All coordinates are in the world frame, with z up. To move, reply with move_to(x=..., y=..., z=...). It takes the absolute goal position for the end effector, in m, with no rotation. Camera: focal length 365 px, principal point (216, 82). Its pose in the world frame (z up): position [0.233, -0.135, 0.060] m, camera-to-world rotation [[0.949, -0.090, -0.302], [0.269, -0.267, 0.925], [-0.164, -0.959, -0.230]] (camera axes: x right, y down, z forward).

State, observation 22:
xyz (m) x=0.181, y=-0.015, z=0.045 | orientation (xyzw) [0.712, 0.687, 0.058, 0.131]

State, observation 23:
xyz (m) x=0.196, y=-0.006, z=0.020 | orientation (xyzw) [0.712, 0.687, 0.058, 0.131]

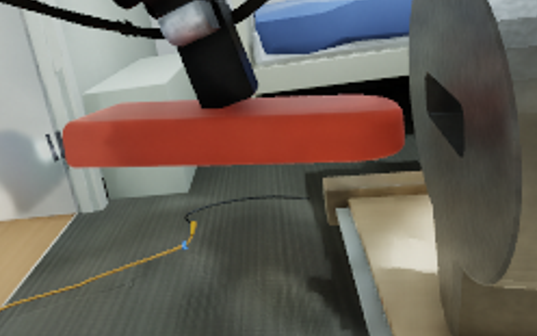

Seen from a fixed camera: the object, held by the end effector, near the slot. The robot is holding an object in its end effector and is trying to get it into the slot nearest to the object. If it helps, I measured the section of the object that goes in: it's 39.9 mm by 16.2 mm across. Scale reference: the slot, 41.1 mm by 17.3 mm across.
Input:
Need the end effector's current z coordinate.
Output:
0.020
